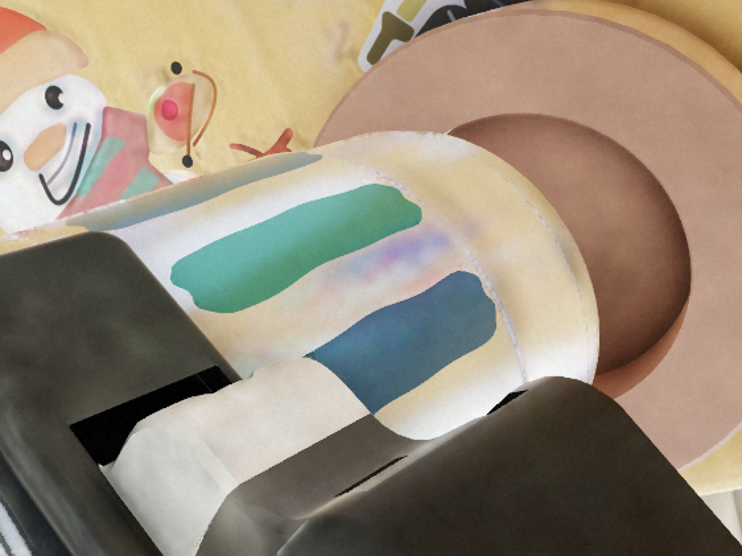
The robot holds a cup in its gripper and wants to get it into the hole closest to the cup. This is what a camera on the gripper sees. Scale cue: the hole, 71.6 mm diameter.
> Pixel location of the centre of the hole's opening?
[523, 269]
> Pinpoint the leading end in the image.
[445, 295]
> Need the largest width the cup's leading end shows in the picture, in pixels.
344 px
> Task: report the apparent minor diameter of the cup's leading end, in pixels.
255 px
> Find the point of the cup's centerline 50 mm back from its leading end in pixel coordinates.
[264, 407]
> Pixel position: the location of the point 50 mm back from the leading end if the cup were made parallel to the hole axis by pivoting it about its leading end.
[348, 404]
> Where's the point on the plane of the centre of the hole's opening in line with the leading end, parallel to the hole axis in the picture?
[495, 239]
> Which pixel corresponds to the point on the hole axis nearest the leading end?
[478, 331]
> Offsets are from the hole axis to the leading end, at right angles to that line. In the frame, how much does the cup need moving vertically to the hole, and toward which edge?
6.4 mm, toward the bottom edge
